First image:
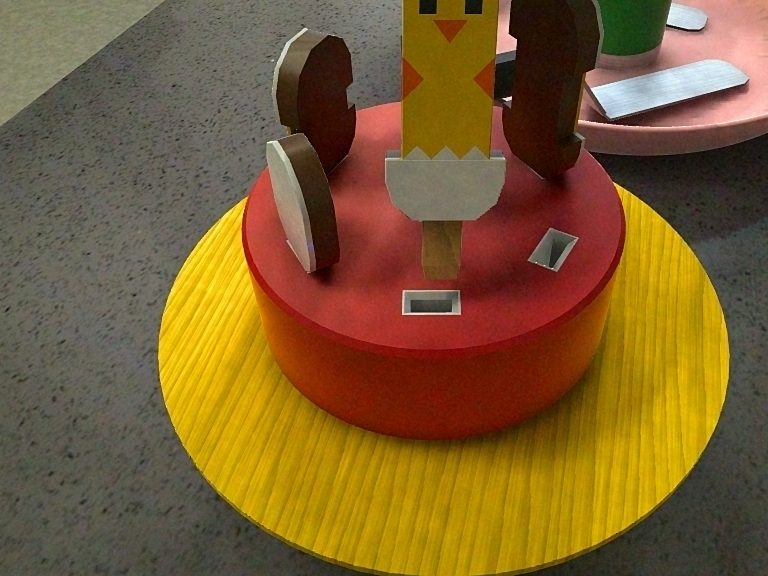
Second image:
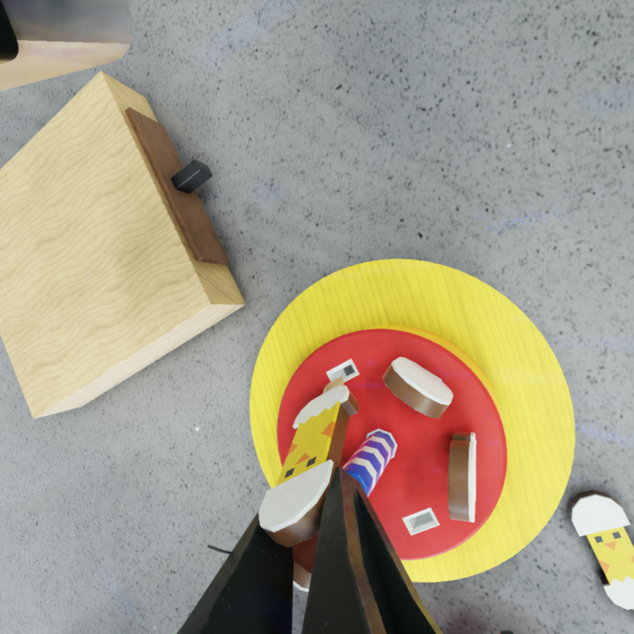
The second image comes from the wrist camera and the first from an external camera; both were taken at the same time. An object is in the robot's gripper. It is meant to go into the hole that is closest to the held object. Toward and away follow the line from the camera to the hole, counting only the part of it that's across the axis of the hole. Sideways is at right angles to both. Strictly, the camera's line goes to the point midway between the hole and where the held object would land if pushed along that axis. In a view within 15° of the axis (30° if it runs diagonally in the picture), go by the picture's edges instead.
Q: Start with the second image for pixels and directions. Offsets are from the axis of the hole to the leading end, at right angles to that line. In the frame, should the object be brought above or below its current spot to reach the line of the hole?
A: Above
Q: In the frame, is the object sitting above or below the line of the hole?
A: Below
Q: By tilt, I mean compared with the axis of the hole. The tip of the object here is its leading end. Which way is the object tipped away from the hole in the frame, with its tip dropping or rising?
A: rising
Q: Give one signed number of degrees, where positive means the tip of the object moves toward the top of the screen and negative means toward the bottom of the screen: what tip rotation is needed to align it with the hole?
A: -22
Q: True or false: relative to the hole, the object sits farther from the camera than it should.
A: True
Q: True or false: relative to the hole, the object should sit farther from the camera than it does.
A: False
